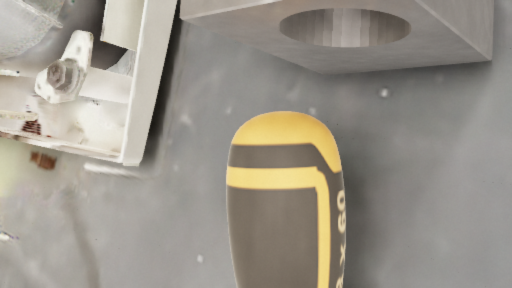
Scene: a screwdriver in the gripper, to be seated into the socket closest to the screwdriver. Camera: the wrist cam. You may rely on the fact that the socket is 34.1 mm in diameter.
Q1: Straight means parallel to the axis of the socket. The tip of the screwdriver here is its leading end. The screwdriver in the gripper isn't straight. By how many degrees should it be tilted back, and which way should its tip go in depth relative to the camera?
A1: 8°, tip away from the camera
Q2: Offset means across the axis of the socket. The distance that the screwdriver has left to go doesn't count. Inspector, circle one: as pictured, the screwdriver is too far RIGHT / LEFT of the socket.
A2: Left
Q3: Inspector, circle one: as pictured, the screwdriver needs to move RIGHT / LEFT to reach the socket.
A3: Right
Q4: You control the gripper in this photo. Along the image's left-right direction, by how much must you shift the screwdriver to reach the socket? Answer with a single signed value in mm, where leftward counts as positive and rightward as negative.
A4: -15 mm
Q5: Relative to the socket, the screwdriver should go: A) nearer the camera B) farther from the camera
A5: A
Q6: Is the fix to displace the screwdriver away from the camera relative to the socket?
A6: No
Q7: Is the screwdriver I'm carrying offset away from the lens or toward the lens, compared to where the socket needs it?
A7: It's offset away from the lens.
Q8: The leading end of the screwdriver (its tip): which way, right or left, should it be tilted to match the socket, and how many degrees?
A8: Right, 5°
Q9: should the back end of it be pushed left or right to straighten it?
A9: left
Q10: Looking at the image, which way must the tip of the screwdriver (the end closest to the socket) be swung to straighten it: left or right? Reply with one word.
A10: right
